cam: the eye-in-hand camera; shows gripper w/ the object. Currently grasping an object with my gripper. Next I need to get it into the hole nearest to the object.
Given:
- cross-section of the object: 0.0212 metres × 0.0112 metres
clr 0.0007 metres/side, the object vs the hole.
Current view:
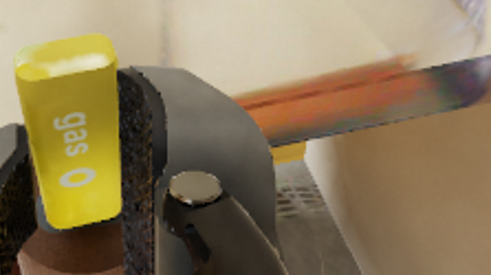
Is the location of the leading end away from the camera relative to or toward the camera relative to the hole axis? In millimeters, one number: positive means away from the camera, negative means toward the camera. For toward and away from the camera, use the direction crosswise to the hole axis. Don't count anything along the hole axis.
-2.6
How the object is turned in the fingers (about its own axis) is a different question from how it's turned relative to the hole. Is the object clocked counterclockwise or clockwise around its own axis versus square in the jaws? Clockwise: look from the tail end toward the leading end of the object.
counterclockwise
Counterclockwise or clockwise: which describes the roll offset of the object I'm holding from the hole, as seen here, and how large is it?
Counterclockwise, 4°.
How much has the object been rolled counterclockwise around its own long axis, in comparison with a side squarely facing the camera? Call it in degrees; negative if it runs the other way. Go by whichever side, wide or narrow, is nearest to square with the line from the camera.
5
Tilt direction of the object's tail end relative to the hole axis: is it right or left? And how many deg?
1° left
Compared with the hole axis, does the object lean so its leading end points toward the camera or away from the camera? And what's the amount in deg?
4° away
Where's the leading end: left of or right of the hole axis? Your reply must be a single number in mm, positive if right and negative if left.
-0.3
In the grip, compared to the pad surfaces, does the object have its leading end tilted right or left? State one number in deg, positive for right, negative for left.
1
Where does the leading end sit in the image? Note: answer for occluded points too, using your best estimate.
(84,209)
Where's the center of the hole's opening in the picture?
(84,205)
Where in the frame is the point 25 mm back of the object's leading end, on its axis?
(77,158)
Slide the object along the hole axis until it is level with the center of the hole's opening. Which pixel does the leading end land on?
(84,212)
